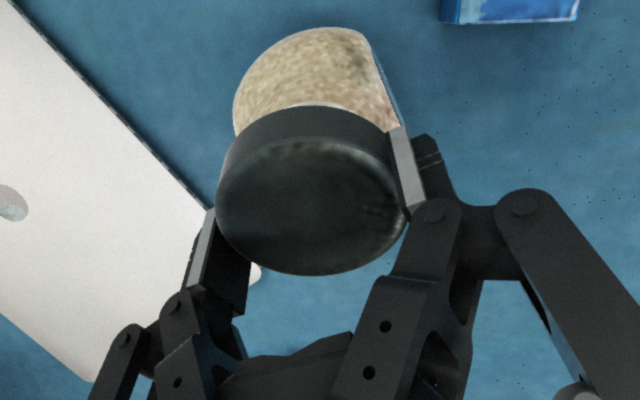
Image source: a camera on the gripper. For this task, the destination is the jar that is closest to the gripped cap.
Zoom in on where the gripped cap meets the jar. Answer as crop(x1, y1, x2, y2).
crop(130, 40, 410, 320)
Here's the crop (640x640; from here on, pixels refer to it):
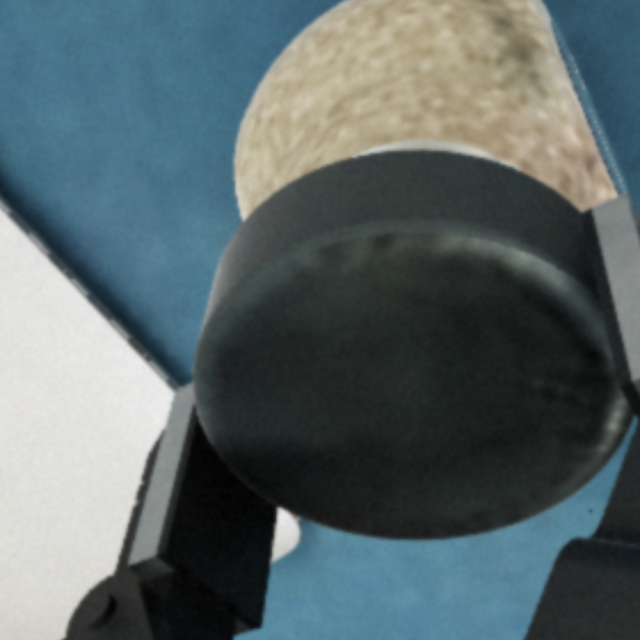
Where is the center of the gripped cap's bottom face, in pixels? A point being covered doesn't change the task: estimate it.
(417, 327)
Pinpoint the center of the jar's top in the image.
(428, 295)
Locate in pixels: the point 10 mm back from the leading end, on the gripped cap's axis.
(417, 370)
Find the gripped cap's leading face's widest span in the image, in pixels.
410
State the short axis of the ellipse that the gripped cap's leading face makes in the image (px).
310
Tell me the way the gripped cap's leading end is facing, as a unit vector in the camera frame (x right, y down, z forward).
[-0.01, -0.69, 0.72]
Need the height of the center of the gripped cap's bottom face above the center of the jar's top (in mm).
13.5
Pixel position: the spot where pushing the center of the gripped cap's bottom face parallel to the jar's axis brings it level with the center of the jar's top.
(427, 297)
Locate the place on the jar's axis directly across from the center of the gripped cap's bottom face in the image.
(418, 325)
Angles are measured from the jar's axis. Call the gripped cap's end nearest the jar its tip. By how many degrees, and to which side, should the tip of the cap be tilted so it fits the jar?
12.3° to the right
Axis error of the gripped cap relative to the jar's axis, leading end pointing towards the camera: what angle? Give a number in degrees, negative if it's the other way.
15.2
